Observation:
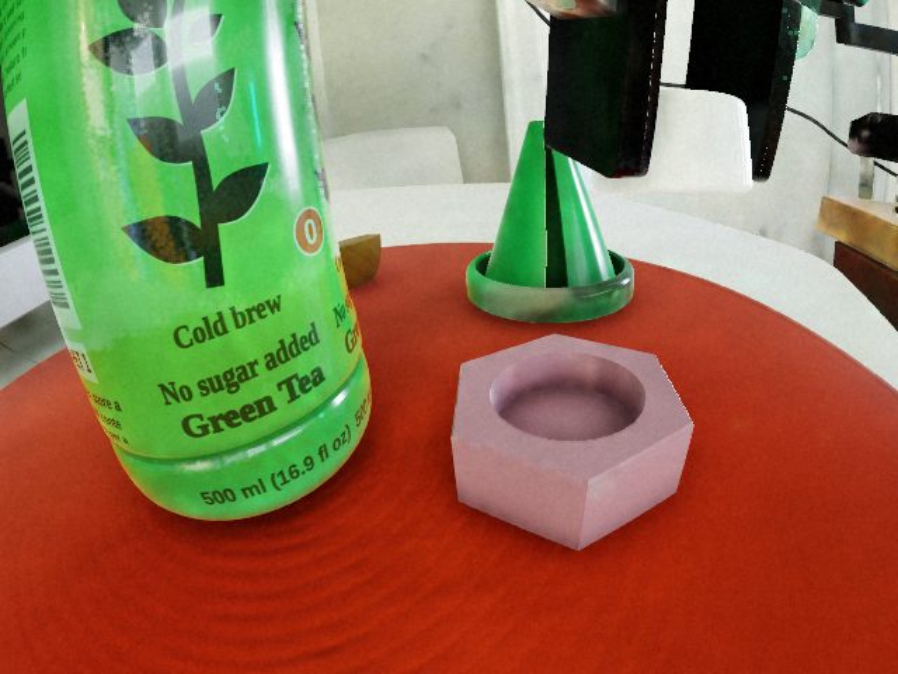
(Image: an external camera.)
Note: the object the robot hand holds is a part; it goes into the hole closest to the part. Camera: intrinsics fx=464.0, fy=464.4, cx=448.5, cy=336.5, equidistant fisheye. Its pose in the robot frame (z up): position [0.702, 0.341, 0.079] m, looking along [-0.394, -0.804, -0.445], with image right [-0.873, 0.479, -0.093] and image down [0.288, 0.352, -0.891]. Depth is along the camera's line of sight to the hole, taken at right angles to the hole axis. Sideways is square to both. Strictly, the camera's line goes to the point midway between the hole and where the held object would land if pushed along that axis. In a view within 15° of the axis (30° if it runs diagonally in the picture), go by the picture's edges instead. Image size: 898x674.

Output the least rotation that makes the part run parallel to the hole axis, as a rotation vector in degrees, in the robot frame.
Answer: [-8, 4, 0]
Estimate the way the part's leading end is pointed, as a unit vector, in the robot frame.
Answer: [0.06, 0.15, -0.99]
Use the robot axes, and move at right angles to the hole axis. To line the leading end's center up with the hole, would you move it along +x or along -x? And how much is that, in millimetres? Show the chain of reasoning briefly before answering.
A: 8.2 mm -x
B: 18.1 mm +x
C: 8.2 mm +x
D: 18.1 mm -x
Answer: Move right ≈ -18.1 mm, along [-0.65, 0.76, 0.00]
Move to the far side ≈ -8.3 mm, along [-0.76, -0.65, 0.00]
x: -18.1 × -0.65 + -8.3 × -0.76 = 18.1 mm
Final answer: B
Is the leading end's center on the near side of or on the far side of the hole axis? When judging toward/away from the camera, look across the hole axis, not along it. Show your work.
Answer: Leading end at (671, 190), hole at (568, 390)
Gap along the axis ≈ 39.5 mm
Pushed straight in, it lands at (655, 377)
Its miss has a component of 21.4 px to the far side
Scale that way ≈ 2.57 px/mm
Offset = 21.4 / 2.57 = 8.3 mm
Final answer: Far side
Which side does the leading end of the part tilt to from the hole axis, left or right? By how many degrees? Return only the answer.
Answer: 4° right
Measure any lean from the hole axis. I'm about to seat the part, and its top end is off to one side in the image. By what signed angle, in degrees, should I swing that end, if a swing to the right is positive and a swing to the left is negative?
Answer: 4°
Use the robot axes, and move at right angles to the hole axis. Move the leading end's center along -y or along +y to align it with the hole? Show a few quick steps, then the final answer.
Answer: Move right ≈ -18.1 mm, along [-0.65, 0.76, 0.00]
Move to the far side ≈ -8.3 mm, along [-0.76, -0.65, 0.00]
y: -18.1 × 0.76 + -8.3 × -0.65 = -8.4 mm
Final answer: -y
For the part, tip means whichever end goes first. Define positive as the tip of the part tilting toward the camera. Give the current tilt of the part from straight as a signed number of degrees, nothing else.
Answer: 8
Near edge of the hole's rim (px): (555, 440)
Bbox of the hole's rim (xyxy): [490, 352, 645, 441]
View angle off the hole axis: 56°
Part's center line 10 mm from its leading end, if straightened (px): (672, 136)
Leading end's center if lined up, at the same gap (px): (570, 193)
